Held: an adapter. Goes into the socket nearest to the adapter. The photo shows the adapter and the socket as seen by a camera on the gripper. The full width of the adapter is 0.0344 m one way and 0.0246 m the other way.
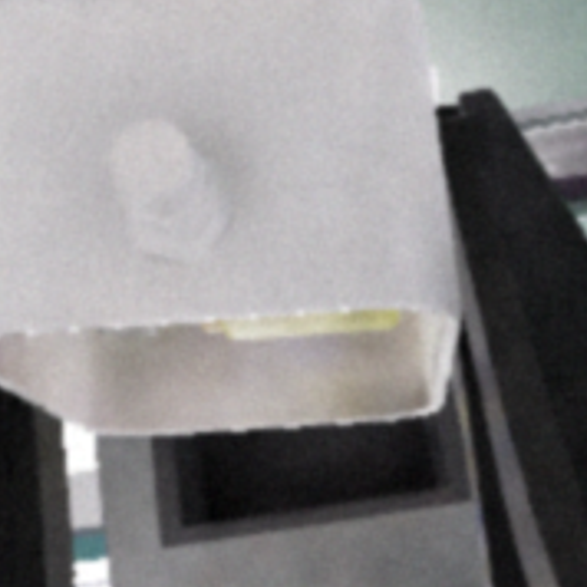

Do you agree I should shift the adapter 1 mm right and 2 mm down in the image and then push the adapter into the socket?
Not yet. Twist the adapter 6° counterclockwise, as seen from its rear end. Then make that move, and push it straight in.
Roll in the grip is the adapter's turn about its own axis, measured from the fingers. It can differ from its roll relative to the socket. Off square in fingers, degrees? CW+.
+3°
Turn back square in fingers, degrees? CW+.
-3°
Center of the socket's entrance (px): [299, 410]
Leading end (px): [258, 309]
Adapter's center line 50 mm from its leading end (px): [171, 126]
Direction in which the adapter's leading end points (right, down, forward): [0.14, 0.26, 0.96]
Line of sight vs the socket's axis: 10°
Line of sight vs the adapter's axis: 15°
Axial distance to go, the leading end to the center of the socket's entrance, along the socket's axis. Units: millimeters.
Hard to tell from nearly end-on: probably 37 to 55 mm. A side view would help.
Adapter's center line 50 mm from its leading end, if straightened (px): [177, 114]
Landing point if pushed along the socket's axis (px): [293, 394]
